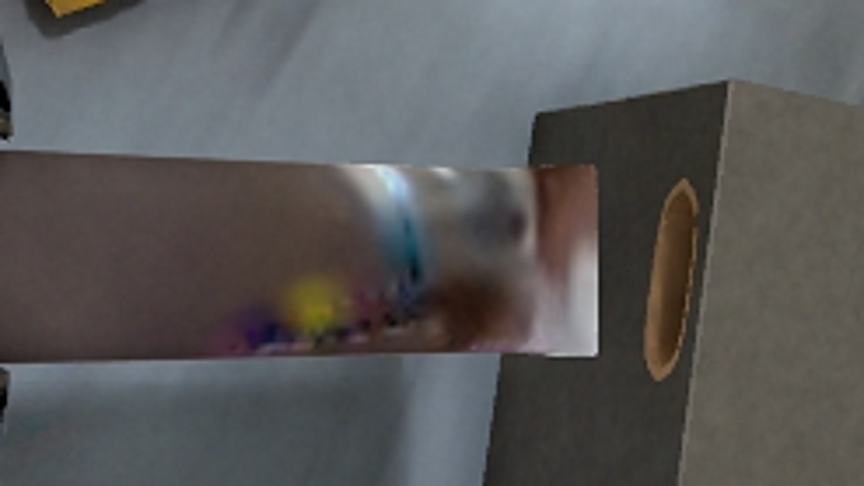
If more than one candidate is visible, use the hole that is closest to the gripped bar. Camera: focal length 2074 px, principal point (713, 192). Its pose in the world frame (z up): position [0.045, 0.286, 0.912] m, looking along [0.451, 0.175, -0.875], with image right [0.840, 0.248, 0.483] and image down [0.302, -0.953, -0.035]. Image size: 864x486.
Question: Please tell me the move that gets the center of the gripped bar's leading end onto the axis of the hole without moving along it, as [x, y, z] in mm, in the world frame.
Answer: [-0.1, 0.4, -14.6]
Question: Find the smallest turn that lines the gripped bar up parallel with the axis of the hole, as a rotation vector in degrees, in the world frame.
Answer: [1, -10, -8]
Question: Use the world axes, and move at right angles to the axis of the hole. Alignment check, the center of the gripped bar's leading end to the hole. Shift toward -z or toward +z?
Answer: -z
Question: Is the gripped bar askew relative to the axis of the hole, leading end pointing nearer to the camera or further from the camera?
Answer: further
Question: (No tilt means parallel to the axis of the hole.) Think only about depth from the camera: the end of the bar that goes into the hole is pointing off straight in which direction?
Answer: Away from the camera
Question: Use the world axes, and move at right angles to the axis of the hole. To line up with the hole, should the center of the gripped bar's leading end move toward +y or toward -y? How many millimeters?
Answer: 0.4 mm +y
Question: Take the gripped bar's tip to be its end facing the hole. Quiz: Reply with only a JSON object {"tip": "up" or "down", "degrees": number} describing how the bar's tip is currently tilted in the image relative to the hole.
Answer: {"tip": "up", "degrees": 7}
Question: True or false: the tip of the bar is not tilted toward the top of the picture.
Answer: False
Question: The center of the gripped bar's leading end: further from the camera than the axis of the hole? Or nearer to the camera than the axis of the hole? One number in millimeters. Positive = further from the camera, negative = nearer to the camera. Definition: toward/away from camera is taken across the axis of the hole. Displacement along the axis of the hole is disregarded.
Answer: -14.6
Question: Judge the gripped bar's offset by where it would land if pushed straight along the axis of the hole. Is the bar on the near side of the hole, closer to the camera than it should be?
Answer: Yes
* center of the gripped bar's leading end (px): (597, 260)
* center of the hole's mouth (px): (671, 278)
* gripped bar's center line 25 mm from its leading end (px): (409, 258)
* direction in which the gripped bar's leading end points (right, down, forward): [0.78, 0.03, 0.62]
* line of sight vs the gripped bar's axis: 55°
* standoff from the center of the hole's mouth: 17.6 mm
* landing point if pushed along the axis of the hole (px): (727, 282)
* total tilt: 13°
